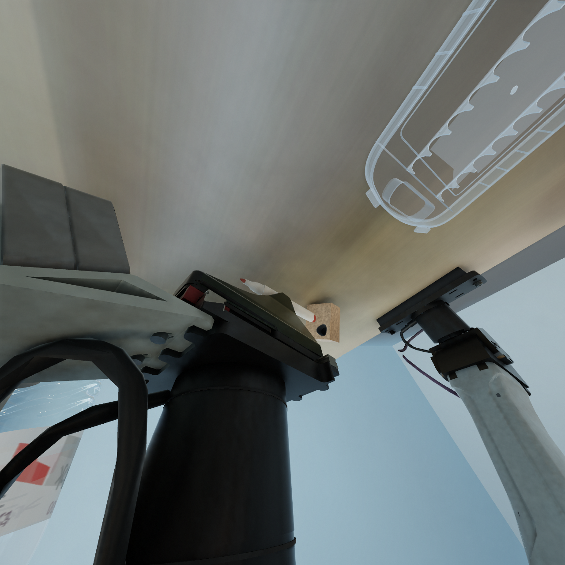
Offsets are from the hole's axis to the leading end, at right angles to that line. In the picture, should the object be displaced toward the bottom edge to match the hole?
Yes

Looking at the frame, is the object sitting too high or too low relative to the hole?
Too high

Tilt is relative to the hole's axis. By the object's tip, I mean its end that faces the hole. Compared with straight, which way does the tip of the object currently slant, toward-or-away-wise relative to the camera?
Toward the camera

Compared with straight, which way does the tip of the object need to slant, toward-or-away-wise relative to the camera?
Away from the camera

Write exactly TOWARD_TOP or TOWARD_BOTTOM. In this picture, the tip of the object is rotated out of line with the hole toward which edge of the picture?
TOWARD_BOTTOM
